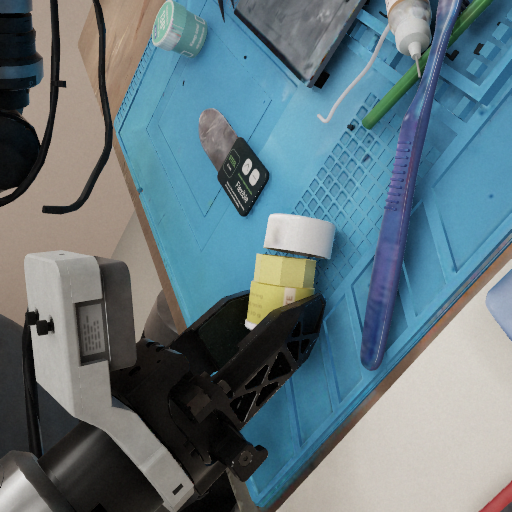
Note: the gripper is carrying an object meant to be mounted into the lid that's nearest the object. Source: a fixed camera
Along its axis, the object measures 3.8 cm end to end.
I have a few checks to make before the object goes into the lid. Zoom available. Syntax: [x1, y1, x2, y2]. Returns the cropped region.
[220, 190, 350, 320]
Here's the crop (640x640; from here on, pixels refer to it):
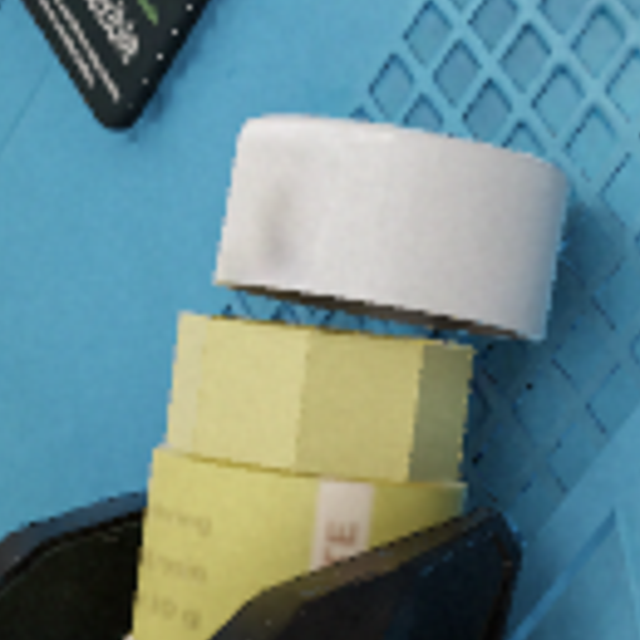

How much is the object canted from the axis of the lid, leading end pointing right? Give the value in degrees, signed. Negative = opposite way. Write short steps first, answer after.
Leading end at (325, 329)
20 mm back along its center line: (303, 520)
If it were straight, that would be at (293, 520)
The difference has a component of 10.0 px right
At about 9.66 px/mm, that's 10.0 / 9.66 = 1.0 mm
Its rear end leans asin(1.0 / 20) = 3° that way, so its leading end points left
So: -3

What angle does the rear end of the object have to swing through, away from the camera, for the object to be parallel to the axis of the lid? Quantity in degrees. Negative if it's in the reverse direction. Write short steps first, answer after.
If it were straight, the object would be seen about 88° from end-on
It's seen about 91° from end-on
Its rear end leans 91 - 88 = 3° away from the camera, so its leading end points toward the camera
So: -3

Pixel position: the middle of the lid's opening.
(378, 311)

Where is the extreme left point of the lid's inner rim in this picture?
(225, 285)

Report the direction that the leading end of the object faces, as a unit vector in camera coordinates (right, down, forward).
[0.12, -0.99, -0.03]

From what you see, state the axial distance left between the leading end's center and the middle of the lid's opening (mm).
2.8 mm

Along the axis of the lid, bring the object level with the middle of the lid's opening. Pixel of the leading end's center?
(330, 303)
